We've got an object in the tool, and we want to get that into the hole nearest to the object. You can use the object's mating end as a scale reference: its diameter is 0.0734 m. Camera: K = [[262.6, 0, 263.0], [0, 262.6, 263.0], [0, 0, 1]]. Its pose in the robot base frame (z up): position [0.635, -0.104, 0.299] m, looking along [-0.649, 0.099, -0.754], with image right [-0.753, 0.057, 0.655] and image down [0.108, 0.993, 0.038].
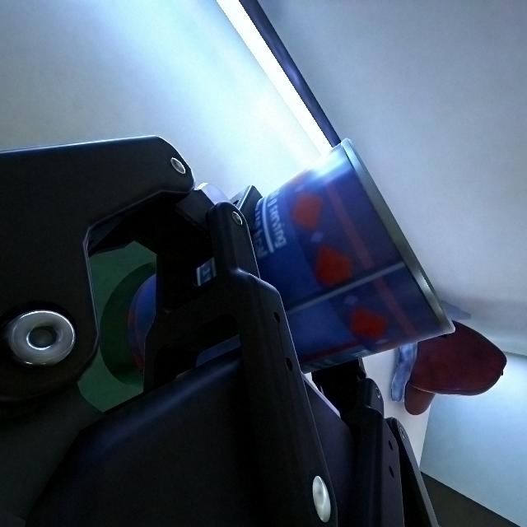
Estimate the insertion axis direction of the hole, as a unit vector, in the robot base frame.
[0.29, 0.00, -0.96]

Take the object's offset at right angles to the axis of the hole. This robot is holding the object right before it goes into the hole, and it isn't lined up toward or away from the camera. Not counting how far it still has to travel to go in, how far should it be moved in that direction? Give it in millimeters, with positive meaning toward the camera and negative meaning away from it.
-3 mm

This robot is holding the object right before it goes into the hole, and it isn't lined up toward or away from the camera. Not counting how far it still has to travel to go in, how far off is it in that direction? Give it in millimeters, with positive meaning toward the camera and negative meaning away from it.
+3 mm

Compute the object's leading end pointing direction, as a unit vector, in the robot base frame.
[0.34, 0.43, -0.84]

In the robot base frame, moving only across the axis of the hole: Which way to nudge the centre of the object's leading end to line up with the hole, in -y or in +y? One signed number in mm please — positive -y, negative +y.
0

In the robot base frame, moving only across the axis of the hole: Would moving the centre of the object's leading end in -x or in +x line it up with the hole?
-x

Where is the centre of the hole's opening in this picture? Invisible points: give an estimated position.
(164, 322)

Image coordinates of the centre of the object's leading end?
(191, 330)

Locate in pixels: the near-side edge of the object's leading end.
(126, 322)

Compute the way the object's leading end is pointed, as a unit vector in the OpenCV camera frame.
[-0.78, 0.43, 0.45]

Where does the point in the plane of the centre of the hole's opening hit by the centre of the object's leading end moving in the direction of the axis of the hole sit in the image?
(159, 324)
